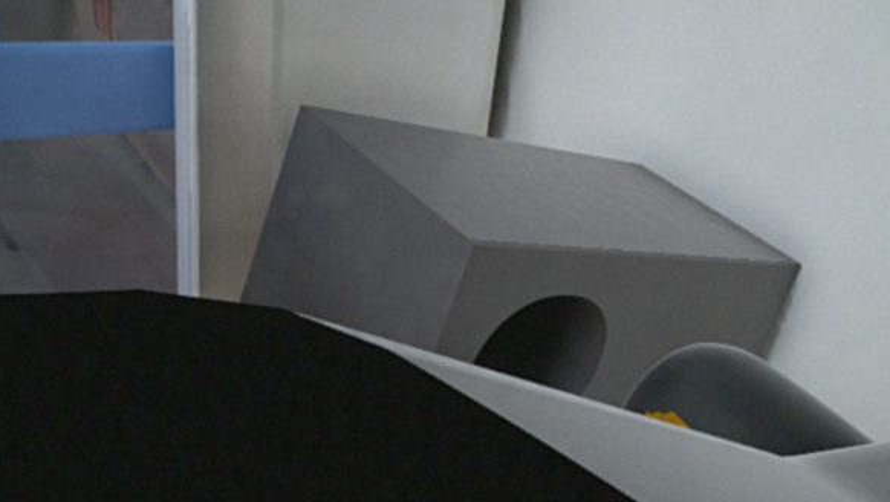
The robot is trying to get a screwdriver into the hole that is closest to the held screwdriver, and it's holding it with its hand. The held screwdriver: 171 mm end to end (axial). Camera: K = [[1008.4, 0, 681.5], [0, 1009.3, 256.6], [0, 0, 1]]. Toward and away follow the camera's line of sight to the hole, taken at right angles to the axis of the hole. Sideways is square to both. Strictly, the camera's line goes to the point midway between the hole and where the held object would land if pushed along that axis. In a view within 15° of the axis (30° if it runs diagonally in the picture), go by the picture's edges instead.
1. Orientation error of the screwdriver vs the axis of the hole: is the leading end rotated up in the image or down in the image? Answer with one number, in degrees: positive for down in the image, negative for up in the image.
-4
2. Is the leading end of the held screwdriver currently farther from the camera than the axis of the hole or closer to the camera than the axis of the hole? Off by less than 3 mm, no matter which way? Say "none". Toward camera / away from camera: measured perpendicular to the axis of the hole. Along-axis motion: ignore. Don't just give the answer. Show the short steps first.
Leading end at [656, 388], hole at [537, 369]
Gap along the axis ≈ 21.0 mm
Pushed straight in, it lands at [513, 274]
Its miss has a component of 80.8 px closer to the camera
Scale that way ≈ 6.2 px/mm
Offset = 80.8 / 6.2 = 13.0 mm
=> closer
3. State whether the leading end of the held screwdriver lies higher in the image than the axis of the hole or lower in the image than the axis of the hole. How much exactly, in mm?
higher, 5.9 mm
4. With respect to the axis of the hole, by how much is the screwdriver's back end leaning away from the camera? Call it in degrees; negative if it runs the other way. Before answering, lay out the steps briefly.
If it were straight, the screwdriver would be seen about 59° from end-on
It's seen about 66° from end-on
Its back end leans 66 - 59 = 7° farther from the camera, so its leading end points closer to the camera
=> 7
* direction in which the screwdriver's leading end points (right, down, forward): [-0.68, -0.56, 0.47]
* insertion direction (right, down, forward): [-0.68, -0.46, 0.57]
